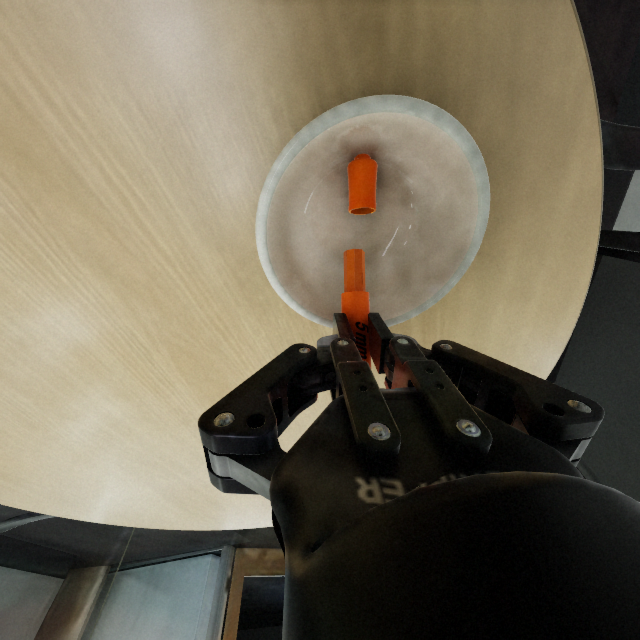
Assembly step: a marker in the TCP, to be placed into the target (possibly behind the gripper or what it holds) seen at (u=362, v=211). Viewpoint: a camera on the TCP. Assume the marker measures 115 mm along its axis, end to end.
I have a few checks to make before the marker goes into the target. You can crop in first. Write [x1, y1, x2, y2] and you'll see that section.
[290, 190, 440, 340]
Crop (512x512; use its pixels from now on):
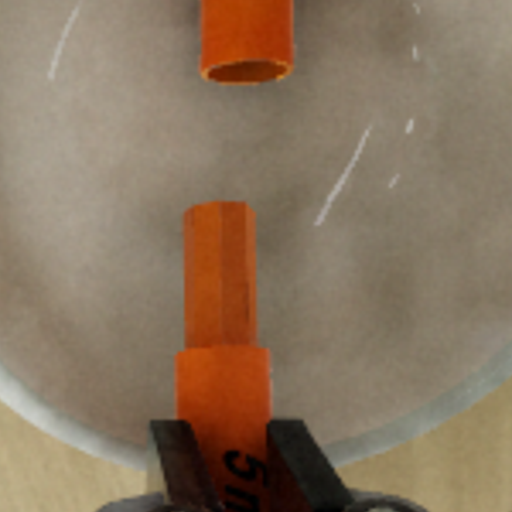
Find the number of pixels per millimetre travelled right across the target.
5.4
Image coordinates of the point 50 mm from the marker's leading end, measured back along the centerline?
[224, 476]
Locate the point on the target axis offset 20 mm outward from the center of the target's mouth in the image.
[246, 182]
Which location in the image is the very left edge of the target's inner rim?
[206, 74]
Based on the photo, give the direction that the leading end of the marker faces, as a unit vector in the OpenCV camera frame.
[-0.01, -1.00, 0.07]
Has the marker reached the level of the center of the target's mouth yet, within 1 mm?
no
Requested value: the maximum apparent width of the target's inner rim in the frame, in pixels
80 px
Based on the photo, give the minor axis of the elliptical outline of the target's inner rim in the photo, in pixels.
21 px
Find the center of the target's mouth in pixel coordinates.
[246, 72]
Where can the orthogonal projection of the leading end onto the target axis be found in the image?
[246, 212]
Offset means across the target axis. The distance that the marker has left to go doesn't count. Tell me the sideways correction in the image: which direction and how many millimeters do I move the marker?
Right, 5.3 mm
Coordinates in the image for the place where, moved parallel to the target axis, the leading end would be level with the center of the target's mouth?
[218, 70]
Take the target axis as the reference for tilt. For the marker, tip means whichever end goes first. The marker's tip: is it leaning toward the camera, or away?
away
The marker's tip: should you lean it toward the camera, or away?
toward
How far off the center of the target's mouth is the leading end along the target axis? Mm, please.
25.7 mm
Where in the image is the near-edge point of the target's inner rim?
[247, 61]
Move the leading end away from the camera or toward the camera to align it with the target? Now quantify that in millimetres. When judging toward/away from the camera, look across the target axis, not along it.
Hard to tell from this view: somewhere between 1.0 mm toward and 9.0 mm away. I'd look again from closer, or from another side.
